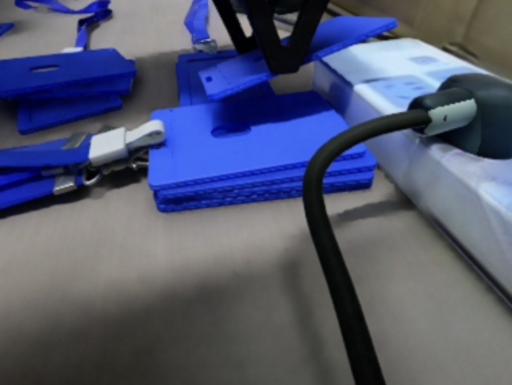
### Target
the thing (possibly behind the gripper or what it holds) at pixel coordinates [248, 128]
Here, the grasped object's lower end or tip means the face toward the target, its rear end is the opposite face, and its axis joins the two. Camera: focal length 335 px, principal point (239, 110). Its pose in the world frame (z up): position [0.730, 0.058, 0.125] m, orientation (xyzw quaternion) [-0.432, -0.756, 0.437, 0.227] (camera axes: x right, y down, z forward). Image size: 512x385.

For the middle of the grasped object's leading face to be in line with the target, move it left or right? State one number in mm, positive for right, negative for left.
-22.2
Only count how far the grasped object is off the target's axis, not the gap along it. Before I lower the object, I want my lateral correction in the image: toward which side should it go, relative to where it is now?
The left.
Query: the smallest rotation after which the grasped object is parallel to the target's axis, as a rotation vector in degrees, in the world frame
[-20, -1, 0]
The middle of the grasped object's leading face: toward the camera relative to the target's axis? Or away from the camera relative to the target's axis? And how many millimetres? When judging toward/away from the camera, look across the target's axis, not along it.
40.8 mm away
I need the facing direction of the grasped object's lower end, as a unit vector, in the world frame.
[-0.02, 0.35, -0.94]
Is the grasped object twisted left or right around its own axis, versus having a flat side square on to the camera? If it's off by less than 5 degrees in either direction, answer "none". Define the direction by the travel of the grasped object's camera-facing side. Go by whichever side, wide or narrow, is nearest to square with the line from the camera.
Right
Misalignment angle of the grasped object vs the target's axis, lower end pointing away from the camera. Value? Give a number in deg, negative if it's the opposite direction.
-8
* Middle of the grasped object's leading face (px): (287, 55)
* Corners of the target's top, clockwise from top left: (150, 110), (316, 89), (371, 150), (146, 186)
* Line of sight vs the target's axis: 56 degrees
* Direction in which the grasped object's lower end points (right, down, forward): [0.34, 0.88, 0.34]
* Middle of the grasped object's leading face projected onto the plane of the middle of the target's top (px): (285, 94)
